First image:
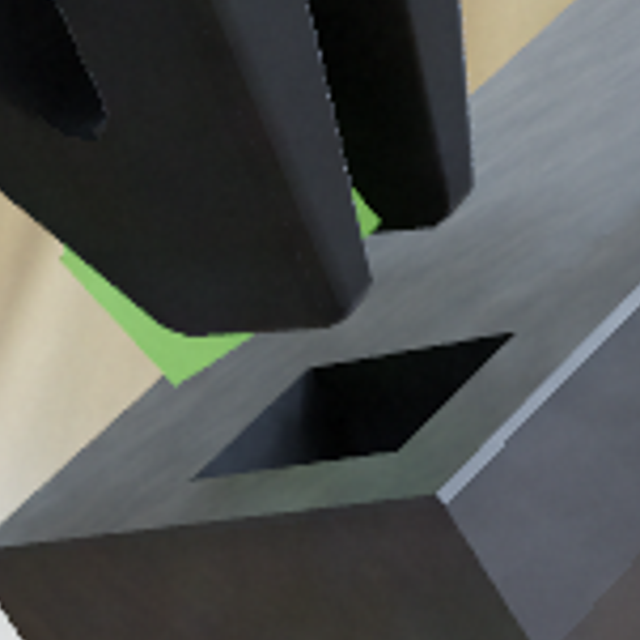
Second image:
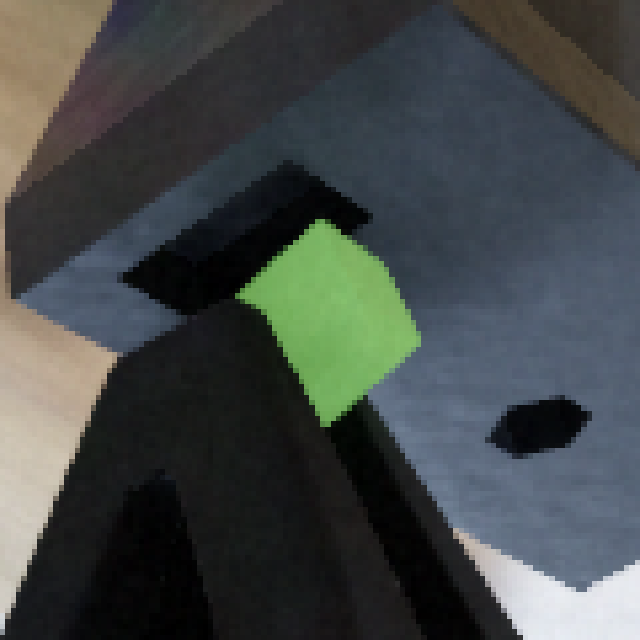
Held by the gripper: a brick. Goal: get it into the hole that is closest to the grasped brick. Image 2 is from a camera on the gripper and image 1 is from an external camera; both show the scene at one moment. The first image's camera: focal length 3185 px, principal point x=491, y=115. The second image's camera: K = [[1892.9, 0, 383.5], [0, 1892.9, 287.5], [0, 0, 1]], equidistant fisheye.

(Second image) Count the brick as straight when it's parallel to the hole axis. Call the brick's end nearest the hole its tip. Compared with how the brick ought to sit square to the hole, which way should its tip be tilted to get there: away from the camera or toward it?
Toward it
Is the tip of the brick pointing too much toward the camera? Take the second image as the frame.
No
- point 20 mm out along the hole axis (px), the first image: x=160, y=106
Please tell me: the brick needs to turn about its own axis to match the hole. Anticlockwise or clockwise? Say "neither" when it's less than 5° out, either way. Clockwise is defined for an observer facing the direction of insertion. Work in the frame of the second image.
neither
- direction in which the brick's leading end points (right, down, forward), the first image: [0.67, 0.74, 0.10]
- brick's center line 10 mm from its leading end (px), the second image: x=315, y=391
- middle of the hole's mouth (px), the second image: x=244, y=247
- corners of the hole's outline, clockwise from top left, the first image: x=189, y=480, x=308, y=368, x=517, y=330, x=397, y=451
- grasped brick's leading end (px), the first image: x=279, y=301
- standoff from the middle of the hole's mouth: 6.8 mm
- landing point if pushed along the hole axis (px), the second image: x=268, y=242
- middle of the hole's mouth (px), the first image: x=350, y=407
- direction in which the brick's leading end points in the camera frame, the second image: [-0.31, -0.63, 0.71]
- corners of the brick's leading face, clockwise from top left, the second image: x=176, y=350, x=320, y=218, x=384, y=263, x=242, y=390
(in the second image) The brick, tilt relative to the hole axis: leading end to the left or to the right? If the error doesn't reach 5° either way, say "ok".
left
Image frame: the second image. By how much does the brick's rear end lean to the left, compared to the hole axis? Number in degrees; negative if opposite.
-8.8
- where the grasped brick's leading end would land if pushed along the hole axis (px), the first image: x=342, y=399
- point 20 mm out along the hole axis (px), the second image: x=279, y=451
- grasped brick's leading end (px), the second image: x=280, y=307
